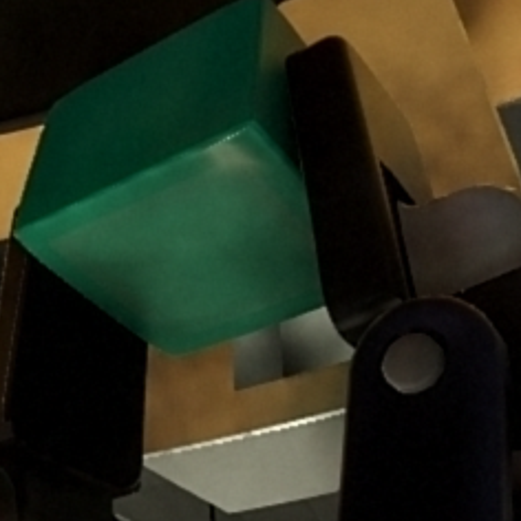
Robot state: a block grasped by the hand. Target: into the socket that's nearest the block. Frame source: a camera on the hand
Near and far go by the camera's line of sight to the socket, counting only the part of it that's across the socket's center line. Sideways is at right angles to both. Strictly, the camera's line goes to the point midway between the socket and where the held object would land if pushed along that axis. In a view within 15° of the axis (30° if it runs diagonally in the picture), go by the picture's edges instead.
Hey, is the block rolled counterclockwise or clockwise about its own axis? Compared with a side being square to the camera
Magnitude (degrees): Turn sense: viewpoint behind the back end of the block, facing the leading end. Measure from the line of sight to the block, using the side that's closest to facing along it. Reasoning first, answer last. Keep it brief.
Across its leading end, its midline runs from (179, 299) to (396, 213)
Square to the camera, that would run from (190, 344) to (372, 174)
So it's rolled about 30° clockwise
Answer: 30 degrees clockwise

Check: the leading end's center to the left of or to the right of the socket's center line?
Left

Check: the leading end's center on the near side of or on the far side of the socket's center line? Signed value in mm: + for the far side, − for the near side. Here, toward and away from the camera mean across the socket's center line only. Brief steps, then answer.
Leading end at (281, 259), socket at (334, 293)
Gap along the axis ≈ 17.1 mm
Pushed straight in, it lands at (326, 314)
Its miss has a component of 12.0 px to the near side
Scale that way ≈ 5.07 px/mm
Offset = 12.0 / 5.07 = 2.4 mm
Answer: -2.4

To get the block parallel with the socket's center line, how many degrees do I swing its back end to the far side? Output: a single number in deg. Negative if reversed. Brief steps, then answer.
Leading end at (281, 259)
30 mm back along its center line: (155, 123)
If it were straight, that would be at (175, 125)
The difference has a component of 15.0 px to the far side
At about 5.06 px/mm, that's 15.0 / 5.06 = 3.0 mm
Its back end leans asin(3.0 / 30) = 6° that way, so its leading end points to the near side
Answer: -6

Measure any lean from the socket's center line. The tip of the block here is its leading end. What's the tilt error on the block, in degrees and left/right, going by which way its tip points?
3° right

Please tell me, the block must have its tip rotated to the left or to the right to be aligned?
To the left.

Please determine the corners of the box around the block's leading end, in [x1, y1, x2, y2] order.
[175, 154, 408, 364]

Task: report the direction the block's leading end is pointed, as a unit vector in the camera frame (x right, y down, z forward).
[0.50, 0.66, 0.56]
